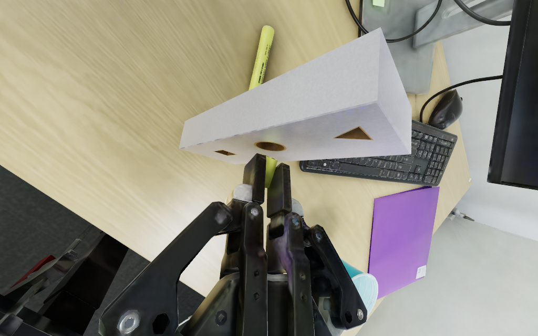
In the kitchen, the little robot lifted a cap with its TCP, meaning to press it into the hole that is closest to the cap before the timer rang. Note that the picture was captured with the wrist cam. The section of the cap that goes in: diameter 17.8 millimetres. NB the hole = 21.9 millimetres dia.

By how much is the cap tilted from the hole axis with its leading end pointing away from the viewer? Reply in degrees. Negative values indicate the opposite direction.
-15.3
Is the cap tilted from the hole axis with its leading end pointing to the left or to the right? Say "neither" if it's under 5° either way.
right
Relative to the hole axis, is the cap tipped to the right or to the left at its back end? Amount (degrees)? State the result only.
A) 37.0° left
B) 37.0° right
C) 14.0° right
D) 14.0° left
D
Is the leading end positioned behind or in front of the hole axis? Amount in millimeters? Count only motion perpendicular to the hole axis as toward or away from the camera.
Unclear from this view: somewhere between 4 mm in front and 8 mm behind. A closer look or another angle would help.
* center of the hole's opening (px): (270, 146)
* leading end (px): (269, 157)
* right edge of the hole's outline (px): (284, 148)
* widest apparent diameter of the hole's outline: 29 px
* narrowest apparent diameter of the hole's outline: 8 px
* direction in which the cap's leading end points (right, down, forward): [0.37, -0.92, -0.10]
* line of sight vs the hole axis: 74.2°
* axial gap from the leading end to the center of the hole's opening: 7 mm
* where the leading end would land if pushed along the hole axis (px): (270, 148)
